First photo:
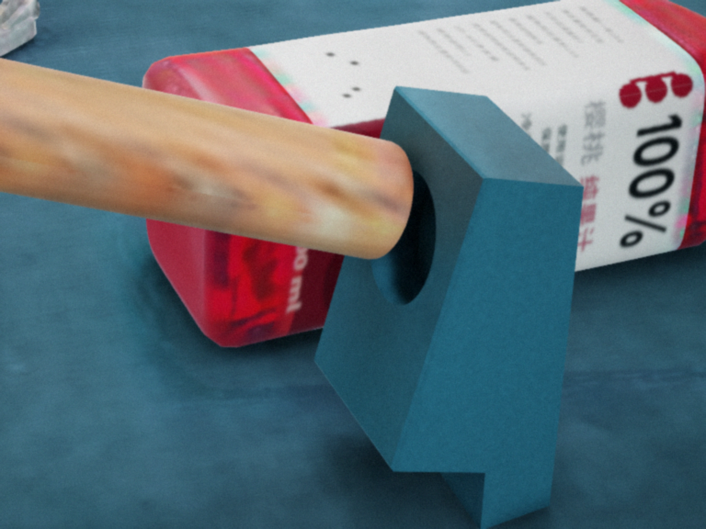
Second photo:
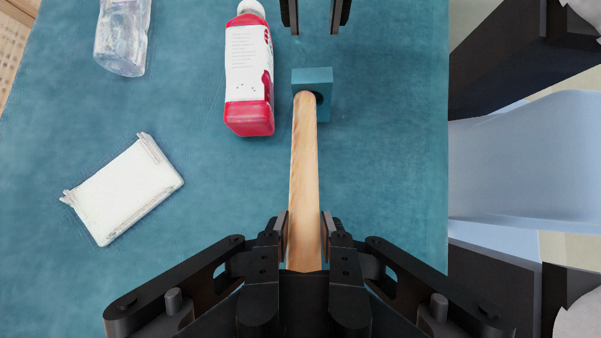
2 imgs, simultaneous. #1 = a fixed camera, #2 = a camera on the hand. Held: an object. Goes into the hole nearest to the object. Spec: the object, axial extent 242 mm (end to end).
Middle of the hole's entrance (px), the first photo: [401, 237]
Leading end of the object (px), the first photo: [383, 201]
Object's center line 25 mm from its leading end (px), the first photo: [282, 181]
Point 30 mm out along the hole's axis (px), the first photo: [274, 227]
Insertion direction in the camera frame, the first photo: [0.89, 0.06, 0.46]
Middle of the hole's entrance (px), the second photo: [311, 100]
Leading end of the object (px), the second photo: [304, 99]
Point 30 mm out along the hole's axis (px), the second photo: [311, 120]
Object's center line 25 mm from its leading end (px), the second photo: [304, 114]
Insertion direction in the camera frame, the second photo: [0.01, -0.92, 0.40]
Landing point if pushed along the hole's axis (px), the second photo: [304, 97]
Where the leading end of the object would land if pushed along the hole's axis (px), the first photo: [392, 202]
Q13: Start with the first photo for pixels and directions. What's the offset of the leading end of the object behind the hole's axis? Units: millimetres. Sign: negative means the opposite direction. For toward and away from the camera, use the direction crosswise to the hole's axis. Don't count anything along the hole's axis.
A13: 5.4
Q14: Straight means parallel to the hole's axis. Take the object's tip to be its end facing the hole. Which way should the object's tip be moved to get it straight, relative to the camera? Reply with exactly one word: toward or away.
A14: toward
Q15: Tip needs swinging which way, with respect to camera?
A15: Toward the camera.
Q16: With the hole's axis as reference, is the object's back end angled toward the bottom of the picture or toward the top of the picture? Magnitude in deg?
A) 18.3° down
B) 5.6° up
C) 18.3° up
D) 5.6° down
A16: B
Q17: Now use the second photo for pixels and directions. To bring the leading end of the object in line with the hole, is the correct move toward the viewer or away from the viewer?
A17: Away
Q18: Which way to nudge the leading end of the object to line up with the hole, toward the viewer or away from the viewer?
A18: Away
